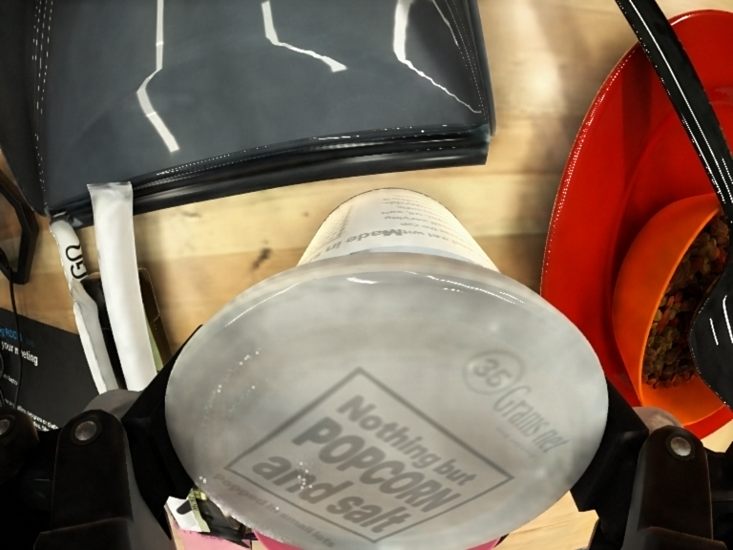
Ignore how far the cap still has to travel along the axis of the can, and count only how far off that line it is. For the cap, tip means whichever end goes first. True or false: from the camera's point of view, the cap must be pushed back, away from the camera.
True
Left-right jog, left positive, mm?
-3 mm
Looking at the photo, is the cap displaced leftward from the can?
Yes
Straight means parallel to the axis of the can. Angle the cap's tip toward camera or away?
away
